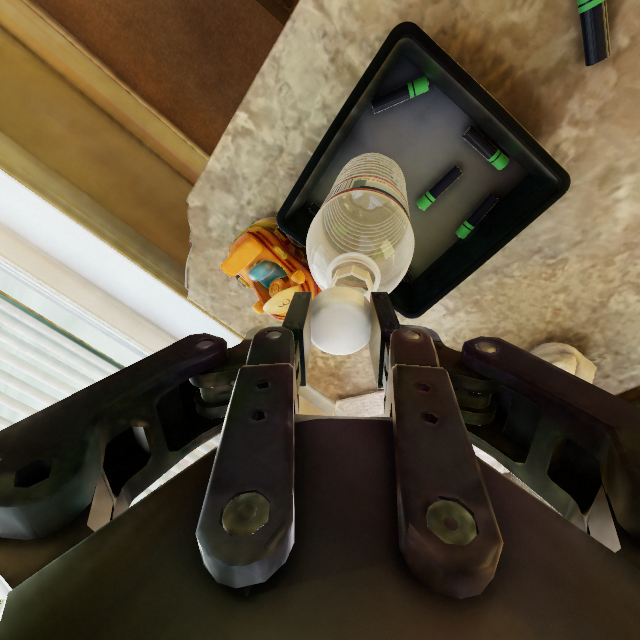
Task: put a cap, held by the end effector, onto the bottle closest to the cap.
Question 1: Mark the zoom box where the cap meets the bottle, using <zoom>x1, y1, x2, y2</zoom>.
<zoom>270, 240, 410, 380</zoom>
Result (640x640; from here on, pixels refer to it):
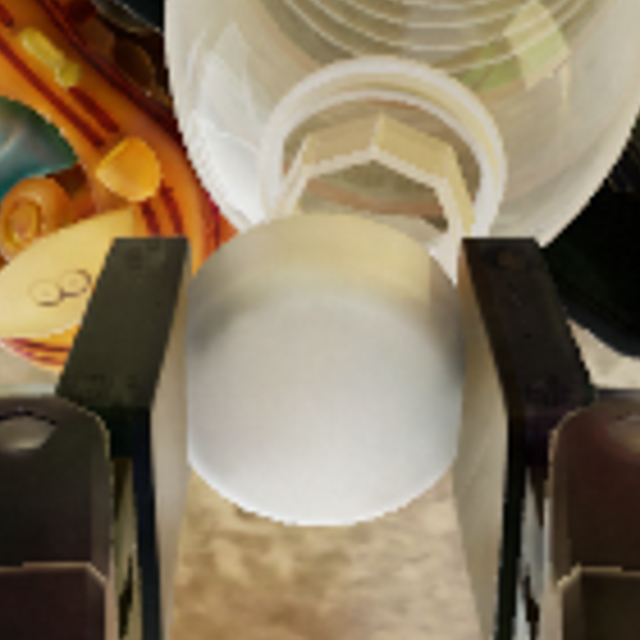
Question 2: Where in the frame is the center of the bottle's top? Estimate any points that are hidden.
[367, 237]
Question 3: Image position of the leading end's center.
[319, 344]
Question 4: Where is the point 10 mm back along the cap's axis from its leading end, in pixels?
[320, 405]
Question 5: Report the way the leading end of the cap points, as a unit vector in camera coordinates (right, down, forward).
[0.04, -0.53, 0.85]
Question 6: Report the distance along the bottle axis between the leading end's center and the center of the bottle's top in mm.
28 mm
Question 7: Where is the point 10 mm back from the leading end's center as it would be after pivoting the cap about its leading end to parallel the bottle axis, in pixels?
[305, 411]
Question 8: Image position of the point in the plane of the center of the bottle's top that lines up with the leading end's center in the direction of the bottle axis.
[352, 195]
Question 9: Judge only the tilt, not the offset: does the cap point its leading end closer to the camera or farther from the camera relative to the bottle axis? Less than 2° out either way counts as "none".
farther
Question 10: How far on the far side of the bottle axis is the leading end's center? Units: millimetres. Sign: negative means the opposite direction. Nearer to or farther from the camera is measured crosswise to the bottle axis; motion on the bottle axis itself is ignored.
-5
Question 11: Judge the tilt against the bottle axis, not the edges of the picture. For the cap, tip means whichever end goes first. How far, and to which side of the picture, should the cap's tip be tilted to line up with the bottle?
7° to the right
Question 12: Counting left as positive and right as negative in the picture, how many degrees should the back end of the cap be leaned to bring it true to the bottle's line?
7°
